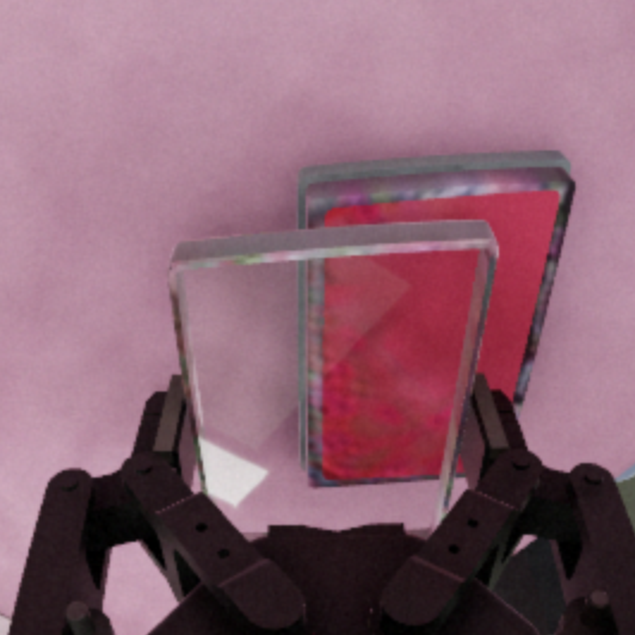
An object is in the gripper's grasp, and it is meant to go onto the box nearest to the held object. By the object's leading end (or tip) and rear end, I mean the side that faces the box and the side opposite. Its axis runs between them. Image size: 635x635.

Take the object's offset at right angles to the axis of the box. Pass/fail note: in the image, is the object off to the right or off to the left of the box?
Off to the left
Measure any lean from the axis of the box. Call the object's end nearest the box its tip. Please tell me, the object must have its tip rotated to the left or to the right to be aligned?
To the left.
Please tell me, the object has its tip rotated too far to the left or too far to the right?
Too far to the right.
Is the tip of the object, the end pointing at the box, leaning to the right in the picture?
Yes
